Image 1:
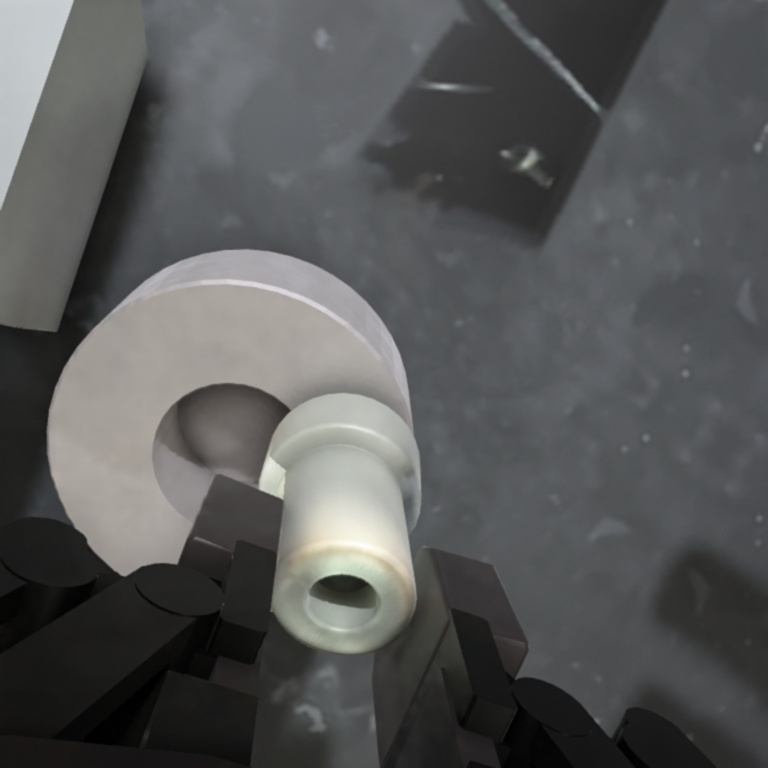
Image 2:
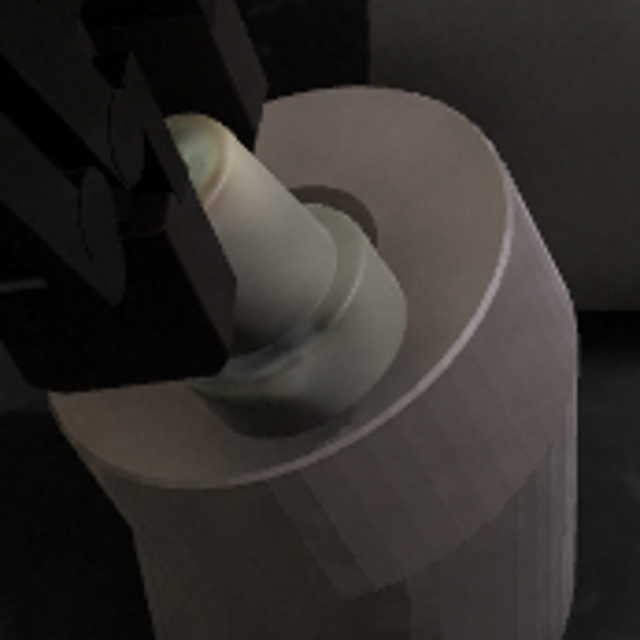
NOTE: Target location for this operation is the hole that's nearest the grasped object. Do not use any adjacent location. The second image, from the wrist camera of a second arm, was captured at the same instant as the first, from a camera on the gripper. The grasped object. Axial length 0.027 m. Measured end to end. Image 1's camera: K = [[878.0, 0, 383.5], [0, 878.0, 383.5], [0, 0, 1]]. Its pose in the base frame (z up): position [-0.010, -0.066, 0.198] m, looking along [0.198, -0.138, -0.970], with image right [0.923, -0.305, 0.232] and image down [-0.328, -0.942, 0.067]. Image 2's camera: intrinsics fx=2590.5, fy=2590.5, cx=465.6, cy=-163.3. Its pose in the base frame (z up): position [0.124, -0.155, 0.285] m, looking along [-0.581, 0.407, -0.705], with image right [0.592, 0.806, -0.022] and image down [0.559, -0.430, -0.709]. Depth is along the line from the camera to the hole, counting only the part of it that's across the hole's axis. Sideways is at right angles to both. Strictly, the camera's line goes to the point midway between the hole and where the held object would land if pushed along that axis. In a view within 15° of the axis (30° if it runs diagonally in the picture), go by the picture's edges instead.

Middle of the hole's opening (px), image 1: [231, 460]
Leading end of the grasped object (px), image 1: [343, 463]
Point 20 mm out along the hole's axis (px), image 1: [205, 535]
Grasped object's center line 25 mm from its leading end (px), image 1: [329, 576]
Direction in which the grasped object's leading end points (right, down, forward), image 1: [0.02, -0.39, 0.92]
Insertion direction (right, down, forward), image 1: [-0.02, -0.34, 0.94]
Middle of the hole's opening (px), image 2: [271, 270]
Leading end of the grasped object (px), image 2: [306, 349]
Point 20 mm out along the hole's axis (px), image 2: [186, 130]
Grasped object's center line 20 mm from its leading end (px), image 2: [205, 206]
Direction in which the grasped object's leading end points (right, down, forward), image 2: [0.40, 0.73, 0.55]
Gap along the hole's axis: 3 mm
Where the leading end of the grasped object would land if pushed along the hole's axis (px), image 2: [318, 369]
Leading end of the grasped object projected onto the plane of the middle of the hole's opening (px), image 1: [344, 454]

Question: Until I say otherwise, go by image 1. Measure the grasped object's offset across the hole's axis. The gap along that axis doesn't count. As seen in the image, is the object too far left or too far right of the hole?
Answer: Too far right

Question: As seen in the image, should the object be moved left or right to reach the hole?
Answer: Left

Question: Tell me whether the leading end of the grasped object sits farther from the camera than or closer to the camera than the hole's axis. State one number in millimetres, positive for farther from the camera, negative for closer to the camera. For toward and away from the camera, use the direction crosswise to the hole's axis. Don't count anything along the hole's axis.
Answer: -4

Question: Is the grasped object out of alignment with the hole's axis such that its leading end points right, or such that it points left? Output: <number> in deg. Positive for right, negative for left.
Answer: 1

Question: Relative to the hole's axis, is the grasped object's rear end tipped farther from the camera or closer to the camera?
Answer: Farther

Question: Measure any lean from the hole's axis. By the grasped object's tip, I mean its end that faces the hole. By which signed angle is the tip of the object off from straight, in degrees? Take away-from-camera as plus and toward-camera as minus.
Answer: -3°
